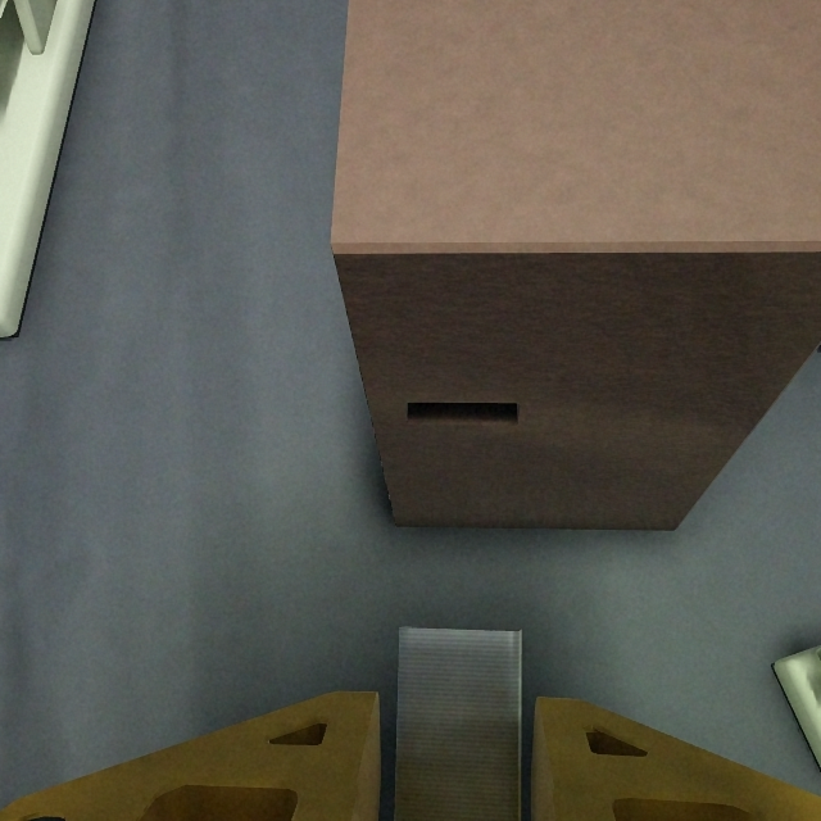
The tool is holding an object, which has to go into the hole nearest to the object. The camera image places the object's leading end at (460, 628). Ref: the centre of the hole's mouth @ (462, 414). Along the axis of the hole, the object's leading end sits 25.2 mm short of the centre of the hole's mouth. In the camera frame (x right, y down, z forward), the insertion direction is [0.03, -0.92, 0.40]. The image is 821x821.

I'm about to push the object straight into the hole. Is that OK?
Not yet. Swing the object's tail end 12° towards the camera, pivoting on its leading end. Turn it 7° clockwise, as seen from its tail end. Then guide it straight in.
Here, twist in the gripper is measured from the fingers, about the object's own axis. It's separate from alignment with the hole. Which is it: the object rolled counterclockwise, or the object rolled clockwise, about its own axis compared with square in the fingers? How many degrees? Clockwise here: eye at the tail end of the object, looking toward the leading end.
Counterclockwise, 7°
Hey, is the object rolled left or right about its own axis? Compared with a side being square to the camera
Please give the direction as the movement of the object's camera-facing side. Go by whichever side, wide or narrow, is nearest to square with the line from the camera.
Left
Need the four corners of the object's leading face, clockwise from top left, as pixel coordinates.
(398, 627), (407, 625), (521, 629), (518, 631)
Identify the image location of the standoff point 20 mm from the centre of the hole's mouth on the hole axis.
(460, 580)
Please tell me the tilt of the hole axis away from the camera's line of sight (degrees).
67°
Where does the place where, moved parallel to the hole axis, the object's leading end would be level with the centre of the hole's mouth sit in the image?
(462, 415)
